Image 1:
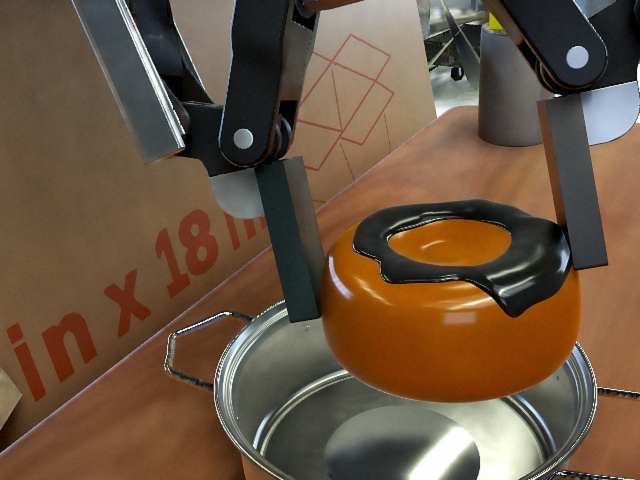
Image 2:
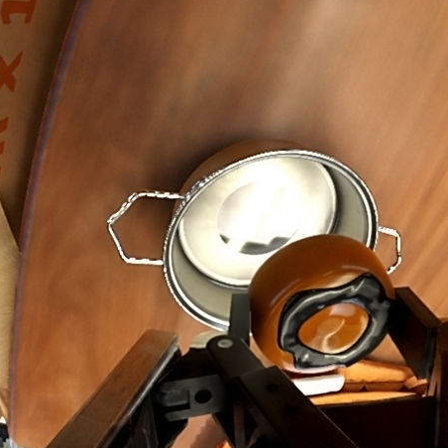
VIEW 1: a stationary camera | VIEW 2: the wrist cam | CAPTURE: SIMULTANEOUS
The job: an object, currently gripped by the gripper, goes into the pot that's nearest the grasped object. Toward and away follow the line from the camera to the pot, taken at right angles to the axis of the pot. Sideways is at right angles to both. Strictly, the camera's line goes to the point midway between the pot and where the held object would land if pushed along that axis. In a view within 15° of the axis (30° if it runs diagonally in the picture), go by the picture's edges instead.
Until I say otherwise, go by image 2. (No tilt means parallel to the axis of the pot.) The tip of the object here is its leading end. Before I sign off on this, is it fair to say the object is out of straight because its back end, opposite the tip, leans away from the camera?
No

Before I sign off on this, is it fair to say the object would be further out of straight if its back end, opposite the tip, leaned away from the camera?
No

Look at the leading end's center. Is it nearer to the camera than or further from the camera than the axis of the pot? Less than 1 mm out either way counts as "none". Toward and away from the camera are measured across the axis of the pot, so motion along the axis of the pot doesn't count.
further
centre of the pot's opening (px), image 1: (399, 365)
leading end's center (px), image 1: (448, 336)
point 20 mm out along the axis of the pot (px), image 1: (399, 301)
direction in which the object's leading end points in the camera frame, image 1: [0.09, 0.91, 0.41]
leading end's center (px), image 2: (312, 289)
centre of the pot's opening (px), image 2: (276, 256)
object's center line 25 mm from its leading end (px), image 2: (331, 328)
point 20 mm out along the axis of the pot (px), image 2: (289, 285)
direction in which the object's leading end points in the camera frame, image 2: [-0.18, -0.40, 0.90]
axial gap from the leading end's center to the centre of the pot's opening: 15.7 mm
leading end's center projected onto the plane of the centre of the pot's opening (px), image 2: (301, 267)
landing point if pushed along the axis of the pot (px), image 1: (447, 387)

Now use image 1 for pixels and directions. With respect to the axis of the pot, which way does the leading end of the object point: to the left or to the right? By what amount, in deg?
right, 2°

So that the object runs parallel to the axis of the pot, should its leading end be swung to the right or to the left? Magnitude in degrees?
left, 2°

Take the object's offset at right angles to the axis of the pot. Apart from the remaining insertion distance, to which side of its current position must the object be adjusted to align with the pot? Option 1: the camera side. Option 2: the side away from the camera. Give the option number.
2

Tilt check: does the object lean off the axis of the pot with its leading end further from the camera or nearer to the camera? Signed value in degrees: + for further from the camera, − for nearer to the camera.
-3

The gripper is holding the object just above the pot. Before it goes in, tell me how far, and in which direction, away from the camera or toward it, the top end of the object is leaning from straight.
3 degrees, away from the camera
